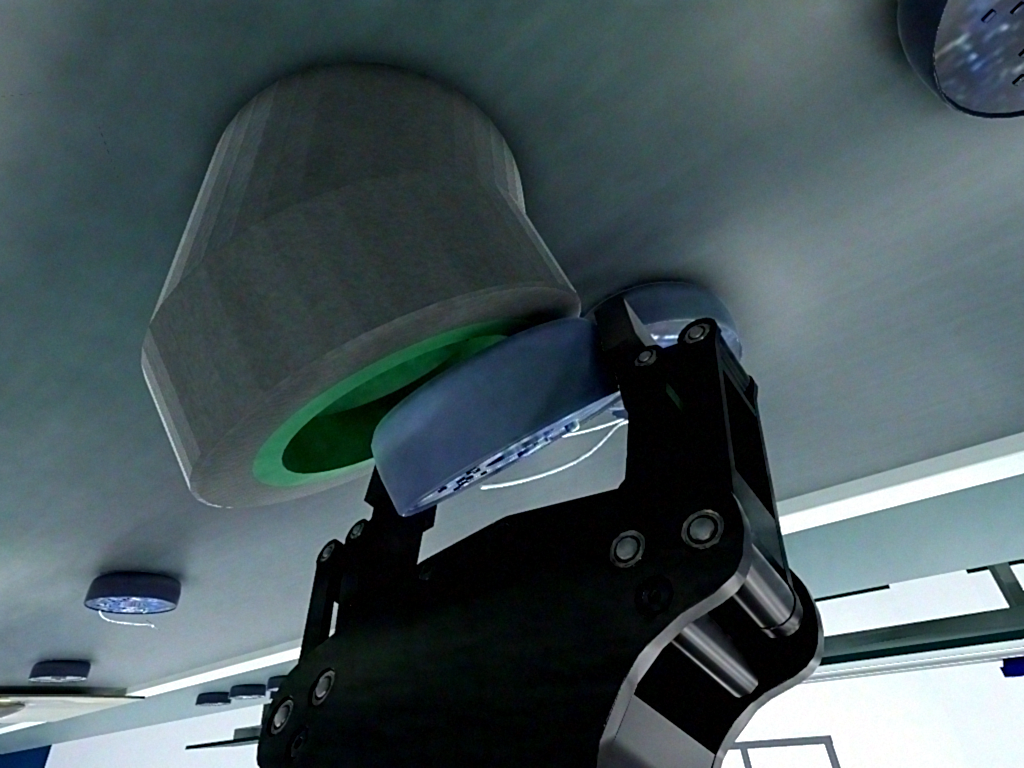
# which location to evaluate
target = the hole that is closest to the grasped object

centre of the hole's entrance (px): [410, 409]
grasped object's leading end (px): [483, 381]
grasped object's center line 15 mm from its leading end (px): [511, 433]
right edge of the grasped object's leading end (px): [586, 326]
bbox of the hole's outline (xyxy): [281, 335, 521, 473]
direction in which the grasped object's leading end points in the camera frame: [-0.48, -0.86, 0.18]
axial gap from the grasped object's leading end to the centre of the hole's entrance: 4.8 mm
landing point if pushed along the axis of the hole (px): [473, 365]
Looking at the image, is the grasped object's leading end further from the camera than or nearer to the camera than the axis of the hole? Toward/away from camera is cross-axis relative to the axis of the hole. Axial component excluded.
nearer
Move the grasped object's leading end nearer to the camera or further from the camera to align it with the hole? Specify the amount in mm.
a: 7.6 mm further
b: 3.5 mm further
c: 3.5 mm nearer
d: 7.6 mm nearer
a
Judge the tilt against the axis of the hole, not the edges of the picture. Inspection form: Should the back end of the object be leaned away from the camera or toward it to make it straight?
The back end should be leaned 3° toward the camera.
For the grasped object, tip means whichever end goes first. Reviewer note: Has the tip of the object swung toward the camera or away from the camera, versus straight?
The tip has swung 3° toward the camera.
